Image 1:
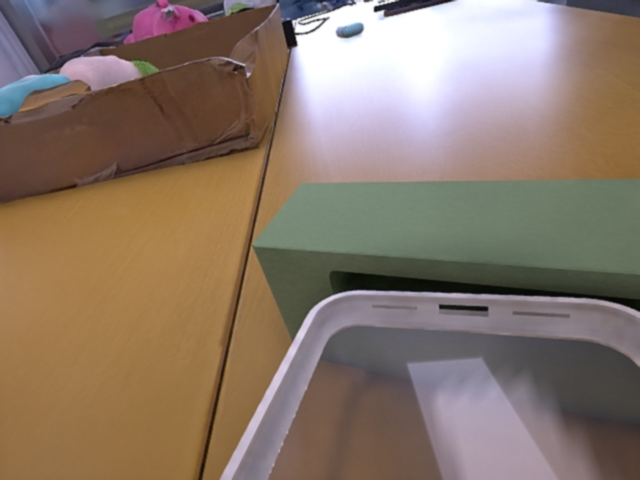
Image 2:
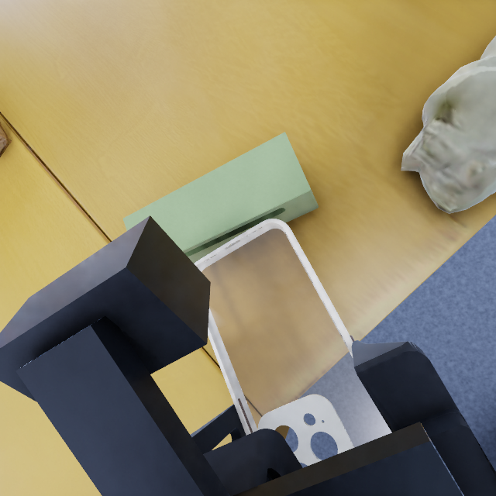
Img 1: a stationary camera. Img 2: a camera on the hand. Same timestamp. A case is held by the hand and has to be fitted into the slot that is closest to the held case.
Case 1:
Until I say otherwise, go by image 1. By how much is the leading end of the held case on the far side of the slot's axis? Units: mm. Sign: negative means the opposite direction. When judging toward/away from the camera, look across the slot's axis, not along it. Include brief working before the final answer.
Image 1: leading end at (462, 305), slot at (466, 301)
Image 2: leading end at (230, 242), slot at (230, 234)
Let g be the gap along the axis, d the offset away from image 1's camera, and s the offset to the right in image 1
s ≈ -0.9 mm
In image 1 it looks 1.0 mm out along the axis: 0.73 g + 0.69 d = 1.0
In image 2 it looks 4.8 mm out along the axis: 0.97 g + 0.22 d - 0.04 s = 4.8
Solving: g = 6.0 mm, d = -4.9 mm
=> -4.9
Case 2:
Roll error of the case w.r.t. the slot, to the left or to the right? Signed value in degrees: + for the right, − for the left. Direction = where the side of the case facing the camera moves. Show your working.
Across its leading end, its midline runs from (345, 300) to (607, 311)
Matched to the slot, that would run from (345, 299) to (607, 311)
So it's rolled about 0°
=> 0
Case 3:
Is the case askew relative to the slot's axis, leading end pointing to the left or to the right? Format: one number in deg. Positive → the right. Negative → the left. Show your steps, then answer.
Leading end at (462, 305)
30 mm back along its center line: (463, 403)
If it were straight, that would be at (445, 416)
The difference has a component of 15.8 px to the right
At about 5.7 px/mm, that's 15.8 / 5.7 = 2.8 mm
Its tail end leans asin(2.8 / 30) = 5° that way, so its leading end points to the left
=> -5
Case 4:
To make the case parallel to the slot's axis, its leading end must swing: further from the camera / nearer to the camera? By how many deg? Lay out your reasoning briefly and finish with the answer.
If it were straight, the case would be seen about 47° from end-on
It's seen about 37° from end-on
Its tail end leans 47 - 37 = 10° nearer to the camera, so its leading end points further from the camera
=> Nearer, 10°
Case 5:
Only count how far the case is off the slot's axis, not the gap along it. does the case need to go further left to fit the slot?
no
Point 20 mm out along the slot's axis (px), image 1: (457, 364)
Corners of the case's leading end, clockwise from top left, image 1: (343, 286), (610, 294), (604, 327), (347, 313)
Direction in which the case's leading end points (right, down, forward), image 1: [0.30, -0.47, 0.83]
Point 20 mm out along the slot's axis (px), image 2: (241, 261)
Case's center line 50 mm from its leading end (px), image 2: (263, 312)
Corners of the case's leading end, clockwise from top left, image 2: (189, 263), (268, 215), (272, 219), (196, 265)
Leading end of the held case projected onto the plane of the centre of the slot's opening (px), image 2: (227, 233)
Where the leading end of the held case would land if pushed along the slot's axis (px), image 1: (464, 288)
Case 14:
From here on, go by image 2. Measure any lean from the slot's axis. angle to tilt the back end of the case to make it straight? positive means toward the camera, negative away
-11°
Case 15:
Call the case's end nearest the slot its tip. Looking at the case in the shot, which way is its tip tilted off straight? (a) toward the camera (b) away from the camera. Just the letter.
b
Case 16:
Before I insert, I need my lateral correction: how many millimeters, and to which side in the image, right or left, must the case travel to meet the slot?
1.8 mm, right
